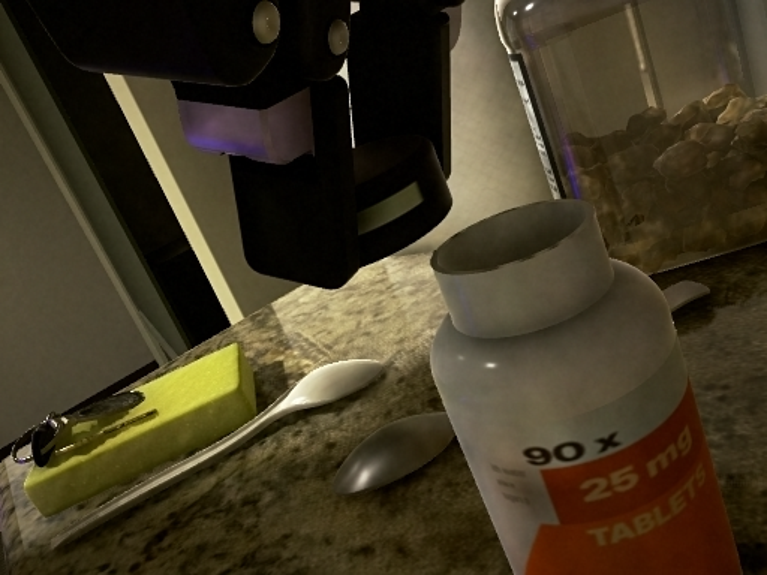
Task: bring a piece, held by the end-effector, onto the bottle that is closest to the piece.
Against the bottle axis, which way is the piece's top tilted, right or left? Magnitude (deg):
0°
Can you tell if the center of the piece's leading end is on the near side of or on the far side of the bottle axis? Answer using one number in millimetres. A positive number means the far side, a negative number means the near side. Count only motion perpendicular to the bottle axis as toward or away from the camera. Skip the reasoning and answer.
8.7
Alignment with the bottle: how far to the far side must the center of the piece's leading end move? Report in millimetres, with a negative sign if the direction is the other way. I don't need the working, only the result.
-8.7
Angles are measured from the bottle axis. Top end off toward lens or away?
toward
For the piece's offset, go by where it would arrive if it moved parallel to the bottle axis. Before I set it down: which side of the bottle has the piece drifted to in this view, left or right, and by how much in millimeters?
Left, 27.8 millimeters
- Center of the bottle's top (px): (509,234)
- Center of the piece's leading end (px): (364,233)
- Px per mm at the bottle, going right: 5.0
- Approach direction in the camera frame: [0.37, 0.87, 0.32]
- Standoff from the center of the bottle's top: 9.1 mm
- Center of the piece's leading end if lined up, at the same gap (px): (495,193)
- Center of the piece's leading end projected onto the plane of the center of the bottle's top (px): (379,271)
